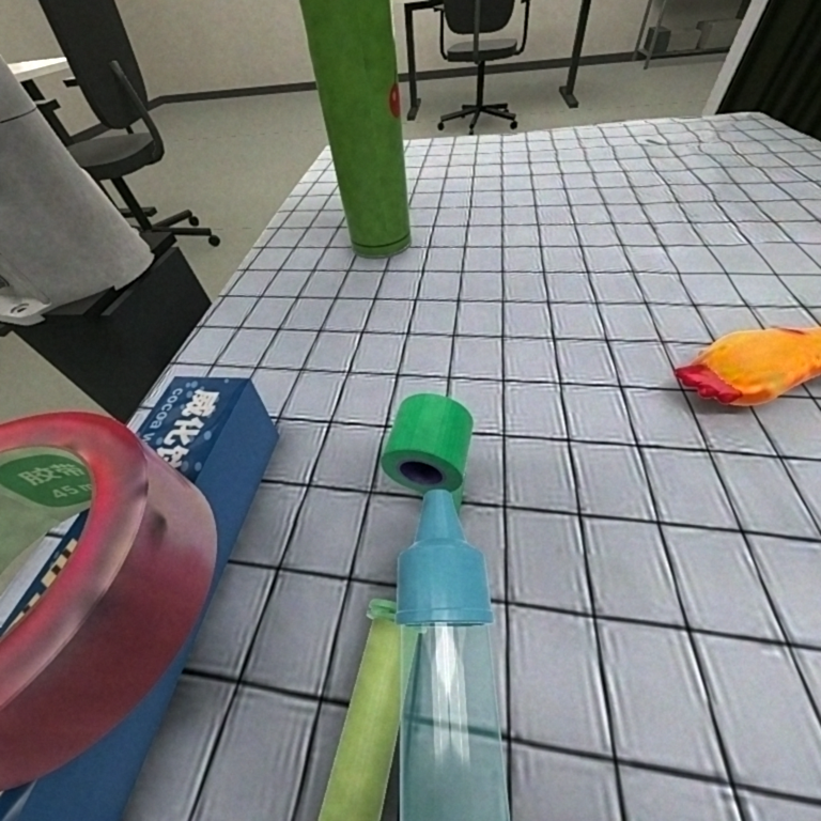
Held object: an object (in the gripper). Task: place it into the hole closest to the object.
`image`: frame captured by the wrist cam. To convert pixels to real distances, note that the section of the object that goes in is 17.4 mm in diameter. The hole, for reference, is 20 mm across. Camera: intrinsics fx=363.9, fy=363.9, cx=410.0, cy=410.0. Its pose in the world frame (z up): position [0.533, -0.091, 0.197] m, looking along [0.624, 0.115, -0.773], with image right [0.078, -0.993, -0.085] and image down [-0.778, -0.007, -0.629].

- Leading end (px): (437,493)
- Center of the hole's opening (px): (420,473)
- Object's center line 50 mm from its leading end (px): (444,632)
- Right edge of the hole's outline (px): (442,478)
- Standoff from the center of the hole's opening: 10.0 mm
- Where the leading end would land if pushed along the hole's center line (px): (442,472)
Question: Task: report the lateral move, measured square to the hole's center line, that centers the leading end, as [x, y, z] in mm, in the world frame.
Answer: [1.7, 9.7, -3.9]
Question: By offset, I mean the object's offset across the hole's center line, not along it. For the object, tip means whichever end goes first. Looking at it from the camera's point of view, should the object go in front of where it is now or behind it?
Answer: behind
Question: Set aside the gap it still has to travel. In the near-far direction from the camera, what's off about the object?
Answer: It's too near the camera.
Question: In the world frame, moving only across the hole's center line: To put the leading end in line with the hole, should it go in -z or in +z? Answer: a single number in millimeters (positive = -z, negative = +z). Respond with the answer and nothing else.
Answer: +3.9
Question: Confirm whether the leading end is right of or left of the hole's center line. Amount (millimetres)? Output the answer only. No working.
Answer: Right, 9.1 mm
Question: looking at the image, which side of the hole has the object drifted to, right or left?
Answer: right
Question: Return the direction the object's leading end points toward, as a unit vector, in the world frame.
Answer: [0.99, 0.08, 0.11]
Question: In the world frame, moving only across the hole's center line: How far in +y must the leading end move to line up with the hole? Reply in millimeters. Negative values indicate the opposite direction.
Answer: +9.7
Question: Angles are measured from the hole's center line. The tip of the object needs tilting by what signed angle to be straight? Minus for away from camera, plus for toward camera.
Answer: -4°
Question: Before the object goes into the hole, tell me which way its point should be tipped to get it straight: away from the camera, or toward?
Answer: Away
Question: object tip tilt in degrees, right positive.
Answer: -15
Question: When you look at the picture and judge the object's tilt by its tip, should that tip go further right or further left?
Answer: The tip should go further right.
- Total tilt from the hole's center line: 15°
